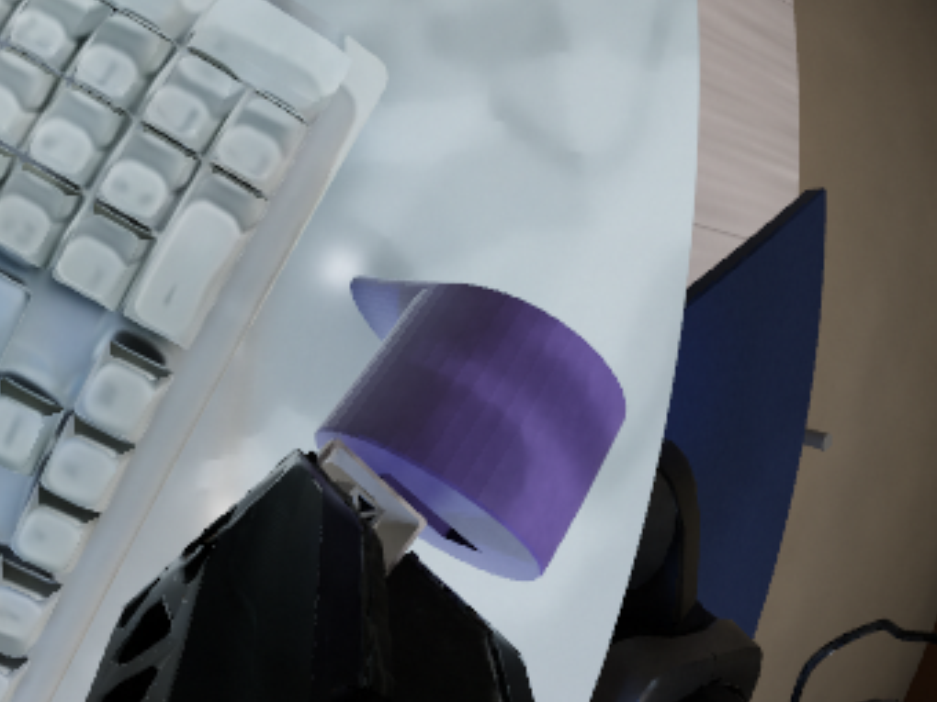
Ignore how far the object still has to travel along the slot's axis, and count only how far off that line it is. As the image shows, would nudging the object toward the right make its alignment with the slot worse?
No
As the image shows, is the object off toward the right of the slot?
No
